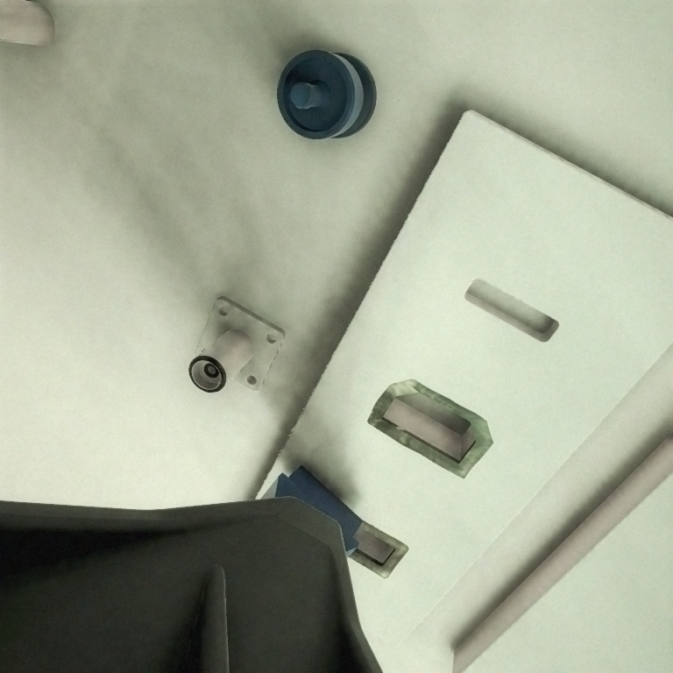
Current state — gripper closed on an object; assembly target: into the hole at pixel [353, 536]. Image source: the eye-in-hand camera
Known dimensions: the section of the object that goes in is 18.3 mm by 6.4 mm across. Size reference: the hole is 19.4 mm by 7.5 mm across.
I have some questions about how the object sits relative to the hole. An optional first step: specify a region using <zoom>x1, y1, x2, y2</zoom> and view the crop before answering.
<zoom>200, 400, 420, 620</zoom>
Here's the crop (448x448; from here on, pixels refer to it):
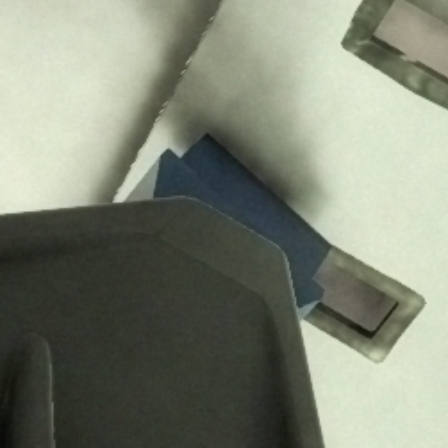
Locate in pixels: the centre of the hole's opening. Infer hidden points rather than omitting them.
(312, 278)
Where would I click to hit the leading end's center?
(252, 208)
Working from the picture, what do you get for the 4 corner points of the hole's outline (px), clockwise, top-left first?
(252, 215), (401, 302), (371, 341), (226, 256)
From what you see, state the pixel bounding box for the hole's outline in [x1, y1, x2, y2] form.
[226, 215, 401, 341]
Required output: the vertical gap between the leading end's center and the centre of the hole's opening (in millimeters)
3 mm
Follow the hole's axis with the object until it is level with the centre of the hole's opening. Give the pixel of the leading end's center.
(260, 189)
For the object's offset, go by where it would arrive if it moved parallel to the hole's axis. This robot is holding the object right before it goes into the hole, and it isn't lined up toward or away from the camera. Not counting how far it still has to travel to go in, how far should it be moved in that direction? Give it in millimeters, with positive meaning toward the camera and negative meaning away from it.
-9 mm
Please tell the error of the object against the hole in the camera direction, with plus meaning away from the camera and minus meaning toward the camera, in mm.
-9 mm
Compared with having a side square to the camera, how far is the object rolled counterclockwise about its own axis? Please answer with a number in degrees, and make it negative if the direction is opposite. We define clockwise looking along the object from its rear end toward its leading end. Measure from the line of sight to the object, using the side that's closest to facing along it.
-1
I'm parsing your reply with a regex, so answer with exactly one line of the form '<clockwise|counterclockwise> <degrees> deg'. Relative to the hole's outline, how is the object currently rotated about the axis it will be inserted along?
clockwise 7 deg
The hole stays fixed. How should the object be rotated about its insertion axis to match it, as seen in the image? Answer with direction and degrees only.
counterclockwise 7 degrees
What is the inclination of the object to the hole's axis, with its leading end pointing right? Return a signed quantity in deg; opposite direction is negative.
7
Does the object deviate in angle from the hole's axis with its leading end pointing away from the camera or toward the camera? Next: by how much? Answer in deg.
away, 13 degrees
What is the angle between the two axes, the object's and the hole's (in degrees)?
15 degrees
